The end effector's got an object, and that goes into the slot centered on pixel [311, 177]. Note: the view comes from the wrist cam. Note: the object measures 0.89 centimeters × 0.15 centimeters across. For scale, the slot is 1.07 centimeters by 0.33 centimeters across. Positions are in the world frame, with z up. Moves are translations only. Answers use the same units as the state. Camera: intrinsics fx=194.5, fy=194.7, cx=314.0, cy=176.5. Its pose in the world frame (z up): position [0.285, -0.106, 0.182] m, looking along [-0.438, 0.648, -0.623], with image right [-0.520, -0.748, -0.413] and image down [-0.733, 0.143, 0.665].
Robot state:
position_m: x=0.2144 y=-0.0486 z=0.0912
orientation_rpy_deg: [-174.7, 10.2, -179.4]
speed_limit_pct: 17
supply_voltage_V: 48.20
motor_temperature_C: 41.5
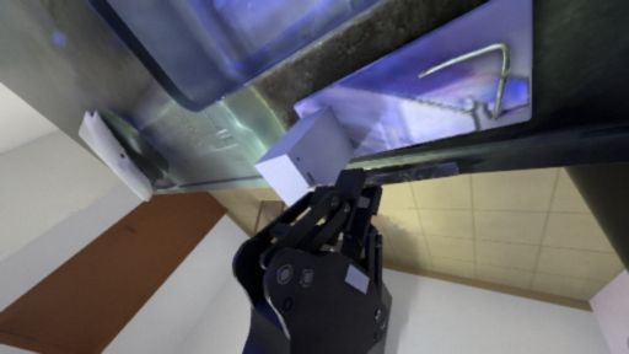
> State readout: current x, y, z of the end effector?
x=0.2144 y=-0.0486 z=0.0912
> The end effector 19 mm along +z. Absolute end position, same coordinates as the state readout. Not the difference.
x=0.2144 y=-0.0486 z=0.1102
